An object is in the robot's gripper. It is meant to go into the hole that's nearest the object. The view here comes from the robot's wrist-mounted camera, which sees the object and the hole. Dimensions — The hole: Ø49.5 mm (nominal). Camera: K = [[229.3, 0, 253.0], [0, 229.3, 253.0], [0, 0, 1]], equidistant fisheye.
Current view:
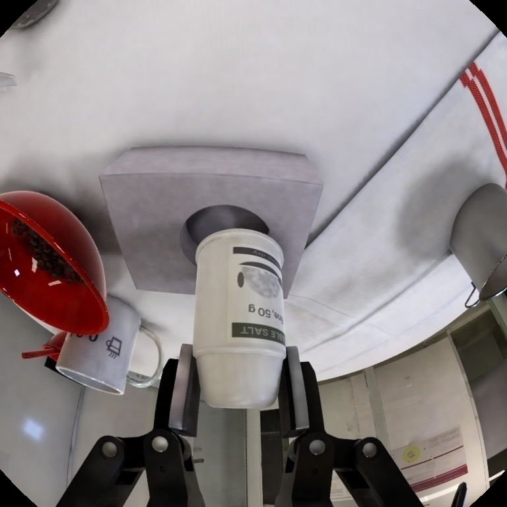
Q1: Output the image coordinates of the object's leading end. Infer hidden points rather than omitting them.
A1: (239, 259)
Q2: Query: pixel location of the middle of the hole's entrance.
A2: (225, 245)
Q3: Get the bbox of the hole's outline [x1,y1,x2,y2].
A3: [179, 204, 272, 275]
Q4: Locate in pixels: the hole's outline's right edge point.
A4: (271, 248)
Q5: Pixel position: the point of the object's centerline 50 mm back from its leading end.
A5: (237, 355)
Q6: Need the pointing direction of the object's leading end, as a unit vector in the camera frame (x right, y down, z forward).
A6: [-0.01, -0.78, 0.63]
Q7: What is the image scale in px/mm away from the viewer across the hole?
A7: 1.4
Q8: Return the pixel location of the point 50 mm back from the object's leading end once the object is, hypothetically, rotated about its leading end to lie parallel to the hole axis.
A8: (237, 350)
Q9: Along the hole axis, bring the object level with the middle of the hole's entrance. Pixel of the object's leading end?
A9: (239, 250)
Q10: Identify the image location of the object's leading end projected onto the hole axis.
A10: (224, 253)
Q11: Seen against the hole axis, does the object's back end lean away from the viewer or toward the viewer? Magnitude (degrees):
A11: Away, 8°
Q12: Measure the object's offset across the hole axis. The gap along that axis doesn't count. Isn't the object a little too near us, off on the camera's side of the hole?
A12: No
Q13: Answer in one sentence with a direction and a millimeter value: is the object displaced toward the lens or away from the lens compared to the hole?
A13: It is displaced 4 mm away from the lens.
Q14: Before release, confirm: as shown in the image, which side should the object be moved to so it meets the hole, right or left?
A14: Left
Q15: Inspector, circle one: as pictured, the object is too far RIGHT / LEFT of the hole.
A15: Right
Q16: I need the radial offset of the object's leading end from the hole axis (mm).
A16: 9 mm
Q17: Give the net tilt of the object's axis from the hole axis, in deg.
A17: 8°
